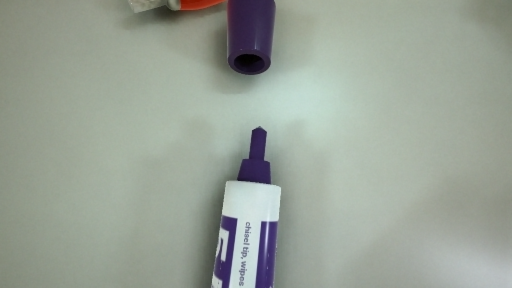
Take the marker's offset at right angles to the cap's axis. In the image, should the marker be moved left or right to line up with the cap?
Left

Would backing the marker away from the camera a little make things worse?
No

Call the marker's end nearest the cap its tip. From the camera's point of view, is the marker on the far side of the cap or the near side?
The near side

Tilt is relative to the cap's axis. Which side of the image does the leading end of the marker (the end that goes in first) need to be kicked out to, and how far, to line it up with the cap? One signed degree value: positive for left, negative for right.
4°

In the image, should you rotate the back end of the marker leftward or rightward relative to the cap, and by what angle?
Rightward, 4°

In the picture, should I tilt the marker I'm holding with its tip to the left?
Yes
